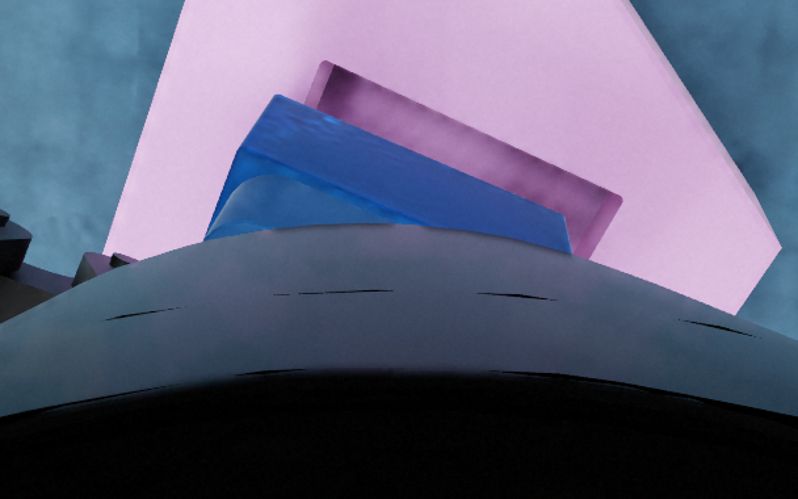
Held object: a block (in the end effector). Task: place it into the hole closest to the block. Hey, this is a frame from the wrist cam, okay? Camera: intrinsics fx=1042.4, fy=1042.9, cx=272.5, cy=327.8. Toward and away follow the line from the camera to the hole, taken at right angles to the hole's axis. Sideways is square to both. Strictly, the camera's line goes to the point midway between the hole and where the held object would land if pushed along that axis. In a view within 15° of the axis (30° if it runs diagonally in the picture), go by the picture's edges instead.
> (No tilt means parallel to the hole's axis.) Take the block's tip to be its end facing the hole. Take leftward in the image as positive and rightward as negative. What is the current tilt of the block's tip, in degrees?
6°
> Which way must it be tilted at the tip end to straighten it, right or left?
right
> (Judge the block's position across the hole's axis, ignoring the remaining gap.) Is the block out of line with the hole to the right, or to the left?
left
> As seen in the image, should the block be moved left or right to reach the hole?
Right
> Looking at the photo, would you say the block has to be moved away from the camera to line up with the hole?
No
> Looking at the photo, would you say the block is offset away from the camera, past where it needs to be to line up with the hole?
Yes
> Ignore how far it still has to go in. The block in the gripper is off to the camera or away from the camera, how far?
Away from the camera, 3.4 mm.
